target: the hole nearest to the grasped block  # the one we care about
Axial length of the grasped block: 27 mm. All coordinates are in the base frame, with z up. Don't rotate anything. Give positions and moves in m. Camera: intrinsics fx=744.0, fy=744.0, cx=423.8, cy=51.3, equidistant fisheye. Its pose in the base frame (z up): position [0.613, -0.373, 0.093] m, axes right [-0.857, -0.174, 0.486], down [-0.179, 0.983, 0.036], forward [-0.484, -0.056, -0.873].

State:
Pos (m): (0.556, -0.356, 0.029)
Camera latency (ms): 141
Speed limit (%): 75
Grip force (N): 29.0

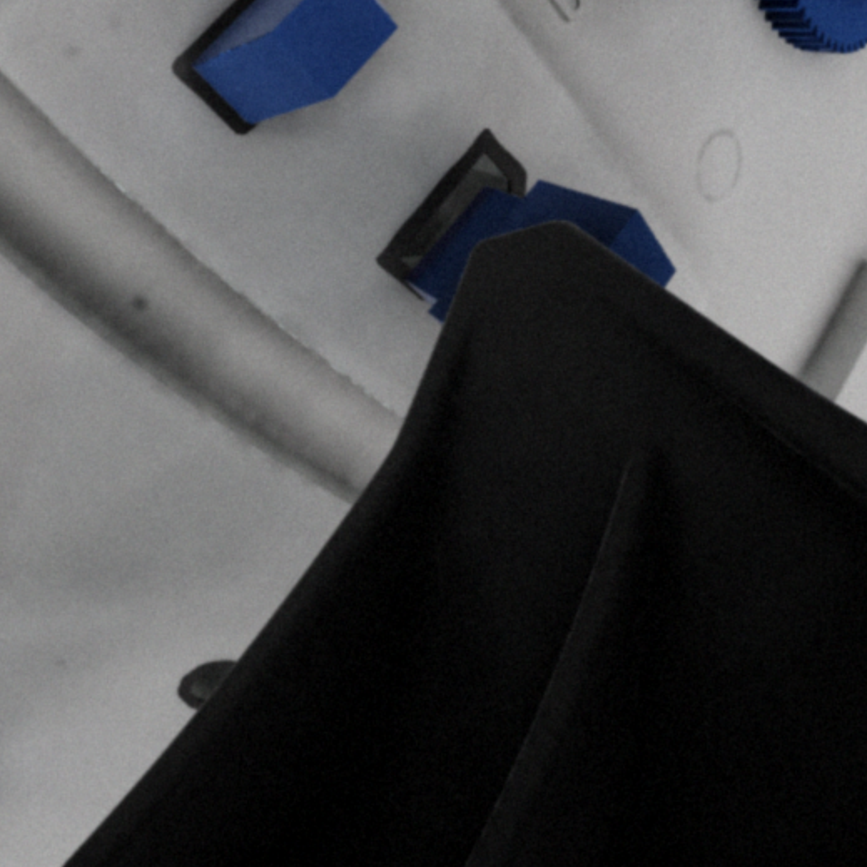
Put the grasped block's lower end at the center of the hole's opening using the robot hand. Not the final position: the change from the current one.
(-0.001, -0.003, -0.002)
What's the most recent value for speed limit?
75%
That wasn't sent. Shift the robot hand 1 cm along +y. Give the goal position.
(0.556, -0.346, 0.029)
